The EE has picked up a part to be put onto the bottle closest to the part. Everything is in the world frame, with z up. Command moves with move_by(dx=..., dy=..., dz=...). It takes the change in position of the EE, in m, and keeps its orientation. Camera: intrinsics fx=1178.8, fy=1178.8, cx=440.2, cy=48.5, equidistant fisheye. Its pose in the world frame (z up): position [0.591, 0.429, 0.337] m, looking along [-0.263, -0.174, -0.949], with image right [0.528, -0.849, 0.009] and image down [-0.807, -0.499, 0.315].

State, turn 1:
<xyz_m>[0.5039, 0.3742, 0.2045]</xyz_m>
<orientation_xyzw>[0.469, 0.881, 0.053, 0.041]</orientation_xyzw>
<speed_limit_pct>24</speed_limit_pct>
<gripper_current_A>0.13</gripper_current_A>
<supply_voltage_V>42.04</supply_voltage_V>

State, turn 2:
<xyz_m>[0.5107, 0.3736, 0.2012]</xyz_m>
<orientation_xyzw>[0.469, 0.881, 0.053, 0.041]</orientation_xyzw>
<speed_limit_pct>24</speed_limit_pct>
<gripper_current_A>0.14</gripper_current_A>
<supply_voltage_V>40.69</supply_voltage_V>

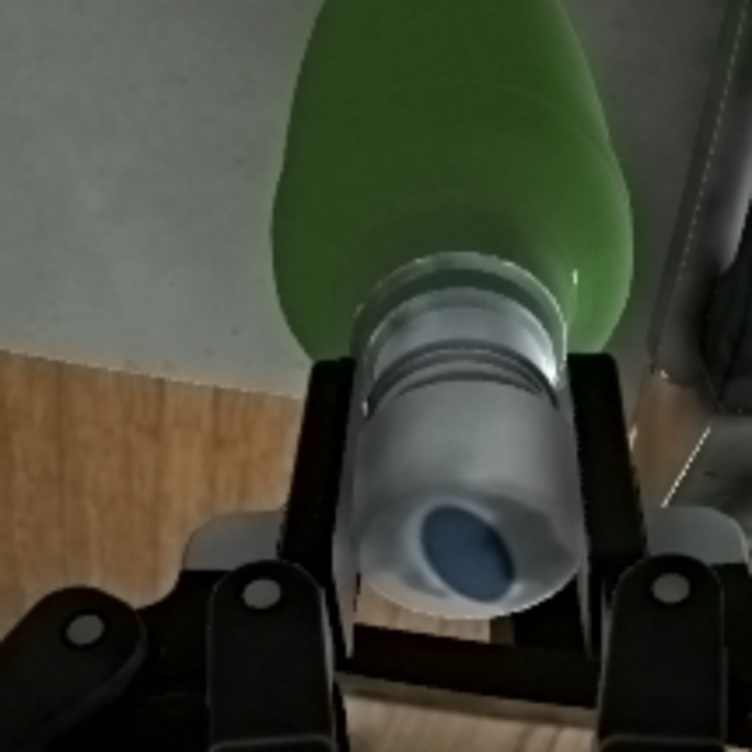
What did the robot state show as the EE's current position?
[0.5107, 0.3736, 0.2012]
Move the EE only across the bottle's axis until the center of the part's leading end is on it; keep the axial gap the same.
move_by(dx=-0.0008, dy=-0.0001, dz=0.0000)
